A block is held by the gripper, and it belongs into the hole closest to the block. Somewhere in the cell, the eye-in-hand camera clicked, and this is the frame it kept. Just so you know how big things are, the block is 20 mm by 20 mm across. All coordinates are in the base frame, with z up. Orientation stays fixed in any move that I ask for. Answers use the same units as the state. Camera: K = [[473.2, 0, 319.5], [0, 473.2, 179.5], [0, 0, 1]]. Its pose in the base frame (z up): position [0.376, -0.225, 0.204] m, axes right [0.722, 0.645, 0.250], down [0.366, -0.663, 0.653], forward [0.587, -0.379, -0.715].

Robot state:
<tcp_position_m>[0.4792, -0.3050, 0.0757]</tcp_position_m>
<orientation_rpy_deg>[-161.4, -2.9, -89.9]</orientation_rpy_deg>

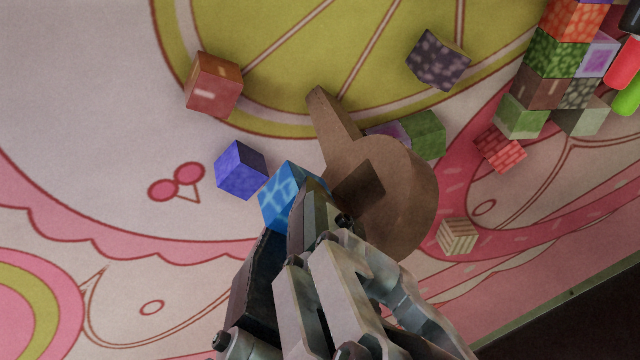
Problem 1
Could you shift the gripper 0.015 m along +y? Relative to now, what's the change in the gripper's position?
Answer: [0.0000, 0.0150, 0.0000]

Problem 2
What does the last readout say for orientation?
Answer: [-161.4, -2.9, -89.9]
